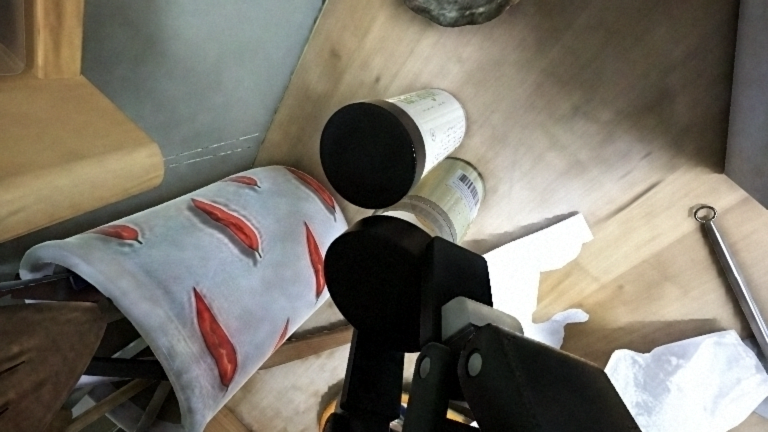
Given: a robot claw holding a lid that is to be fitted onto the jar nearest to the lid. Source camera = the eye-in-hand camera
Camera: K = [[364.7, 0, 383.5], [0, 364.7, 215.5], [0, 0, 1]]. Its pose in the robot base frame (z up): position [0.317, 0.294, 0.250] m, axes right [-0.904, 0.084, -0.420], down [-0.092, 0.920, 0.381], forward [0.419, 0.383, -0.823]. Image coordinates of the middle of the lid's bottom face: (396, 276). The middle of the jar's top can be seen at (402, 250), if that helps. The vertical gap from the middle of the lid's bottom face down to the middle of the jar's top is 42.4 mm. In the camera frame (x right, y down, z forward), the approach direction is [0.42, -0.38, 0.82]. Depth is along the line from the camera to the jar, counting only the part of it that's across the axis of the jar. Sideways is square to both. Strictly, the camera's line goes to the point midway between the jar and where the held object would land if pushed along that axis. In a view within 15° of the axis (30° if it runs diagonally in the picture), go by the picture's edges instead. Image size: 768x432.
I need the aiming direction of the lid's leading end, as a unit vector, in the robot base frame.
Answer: [-0.11, -0.05, -0.99]
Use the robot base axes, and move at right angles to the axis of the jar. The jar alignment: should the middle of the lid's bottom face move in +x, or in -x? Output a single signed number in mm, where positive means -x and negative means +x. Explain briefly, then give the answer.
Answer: Move right ≈ -5.2 mm, along [-0.81, 0.59, 0.00]
Move away from the camera ≈ 19.8 mm, along [0.59, 0.81, 0.00]
x: -5.2 × -0.81 + 19.8 × 0.59 = 15.9 mm
Answer: -15.9
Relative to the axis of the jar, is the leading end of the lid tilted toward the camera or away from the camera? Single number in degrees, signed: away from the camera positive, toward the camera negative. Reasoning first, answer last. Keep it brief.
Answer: Leading end at (396, 276)
10 mm back along its center line: (383, 291)
If it were straight, that would be at (386, 290)
The difference has a component of 2.2 px away from the camera
At about 2.05 px/mm, that's 2.2 / 2.05 = 1.1 mm
Its back end leans asin(1.1 / 10) = 6° that way, so its leading end points toward the camera
Answer: -6
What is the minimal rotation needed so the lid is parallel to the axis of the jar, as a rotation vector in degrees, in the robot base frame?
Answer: [3, -6, 0]
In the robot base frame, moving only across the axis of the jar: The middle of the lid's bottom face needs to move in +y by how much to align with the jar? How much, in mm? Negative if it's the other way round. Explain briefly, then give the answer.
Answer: Move right ≈ -5.2 mm, along [-0.81, 0.59, 0.00]
Move away from the camera ≈ 19.8 mm, along [0.59, 0.81, 0.00]
y: -5.2 × 0.59 + 19.8 × 0.81 = 13.0 mm
Answer: +13.0
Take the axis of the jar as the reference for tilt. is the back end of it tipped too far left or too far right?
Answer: left
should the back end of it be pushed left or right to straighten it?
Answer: right
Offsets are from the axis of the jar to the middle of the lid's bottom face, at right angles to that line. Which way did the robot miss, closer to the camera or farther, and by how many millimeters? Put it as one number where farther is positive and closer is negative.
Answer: -19.8 mm
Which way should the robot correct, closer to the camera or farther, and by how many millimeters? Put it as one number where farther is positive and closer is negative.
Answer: +19.8 mm
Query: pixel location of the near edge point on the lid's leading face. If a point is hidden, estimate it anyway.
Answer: (430, 234)
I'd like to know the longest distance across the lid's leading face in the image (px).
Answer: 138 px
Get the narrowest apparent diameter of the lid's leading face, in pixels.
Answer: 95 px
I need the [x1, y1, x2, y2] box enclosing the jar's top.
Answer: [362, 207, 446, 289]
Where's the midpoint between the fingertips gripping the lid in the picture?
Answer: (414, 285)
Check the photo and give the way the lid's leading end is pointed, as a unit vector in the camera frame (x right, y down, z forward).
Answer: [0.51, -0.42, 0.75]
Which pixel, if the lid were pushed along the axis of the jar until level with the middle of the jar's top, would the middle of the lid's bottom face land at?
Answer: (431, 230)
